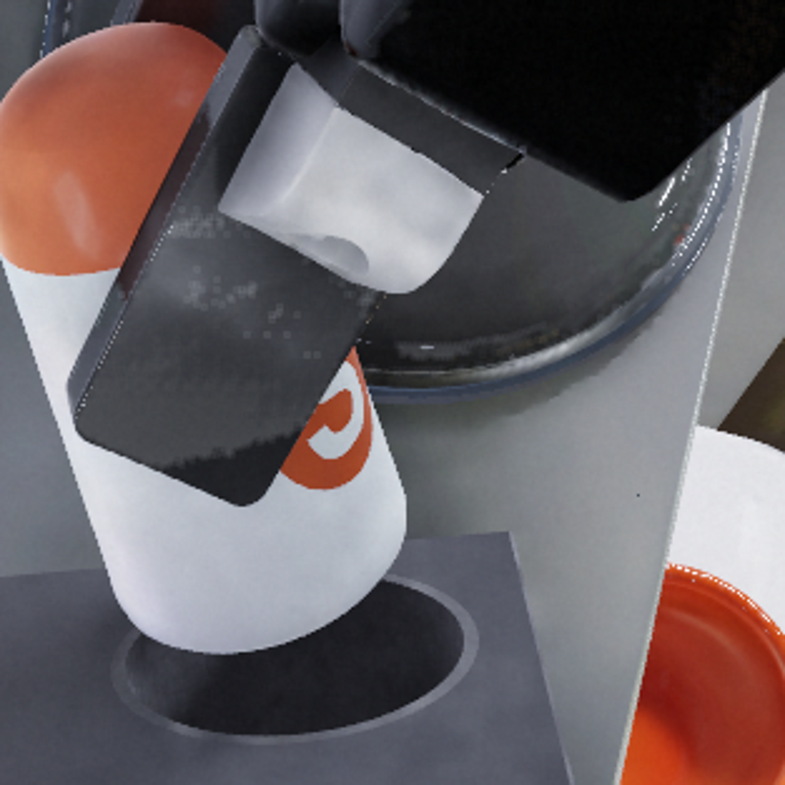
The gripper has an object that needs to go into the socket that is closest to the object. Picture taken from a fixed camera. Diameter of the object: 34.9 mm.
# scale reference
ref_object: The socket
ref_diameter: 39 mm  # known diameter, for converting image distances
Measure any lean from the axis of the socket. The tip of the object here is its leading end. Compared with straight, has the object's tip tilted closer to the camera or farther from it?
Farther from the camera.

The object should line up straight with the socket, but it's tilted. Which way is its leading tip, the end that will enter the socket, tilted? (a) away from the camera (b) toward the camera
a

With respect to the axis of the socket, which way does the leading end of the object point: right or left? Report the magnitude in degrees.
Right, 11°

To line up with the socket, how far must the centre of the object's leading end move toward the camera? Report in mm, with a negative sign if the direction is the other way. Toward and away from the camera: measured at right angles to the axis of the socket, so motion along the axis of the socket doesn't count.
8.3

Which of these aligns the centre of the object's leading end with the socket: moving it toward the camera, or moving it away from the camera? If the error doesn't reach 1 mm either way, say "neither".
Toward

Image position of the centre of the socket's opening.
(292, 649)

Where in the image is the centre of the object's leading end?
(265, 565)

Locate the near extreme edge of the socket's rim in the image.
(301, 734)

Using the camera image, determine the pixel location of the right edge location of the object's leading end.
(404, 527)

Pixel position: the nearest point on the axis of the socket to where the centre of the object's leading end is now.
(287, 594)

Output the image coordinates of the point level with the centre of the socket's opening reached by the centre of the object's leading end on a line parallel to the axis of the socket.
(271, 619)
